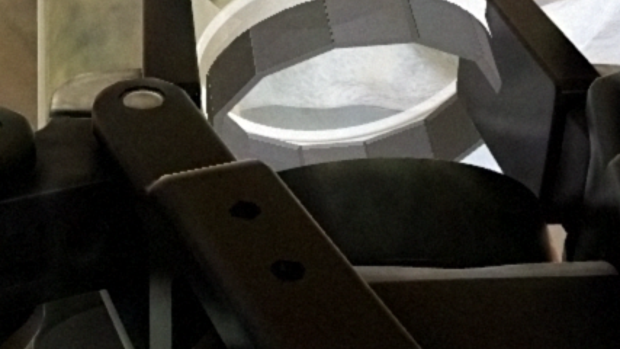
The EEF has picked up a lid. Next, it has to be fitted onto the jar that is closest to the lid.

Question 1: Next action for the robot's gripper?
Swing the lid's back end 5.1° right and 5.2° to the near side, pivoting on its leading end. Move the lid 0.0038 m right. Then push it straight on.
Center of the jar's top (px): (357, 129)
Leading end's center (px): (354, 234)
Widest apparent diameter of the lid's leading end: 370 px
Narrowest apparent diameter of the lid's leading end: 134 px
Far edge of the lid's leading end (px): (370, 291)
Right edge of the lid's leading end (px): (542, 213)
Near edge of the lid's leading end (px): (333, 159)
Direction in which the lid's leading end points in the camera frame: [-0.03, -0.82, 0.57]
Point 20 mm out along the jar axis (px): (387, 253)
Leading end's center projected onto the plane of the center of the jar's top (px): (331, 133)
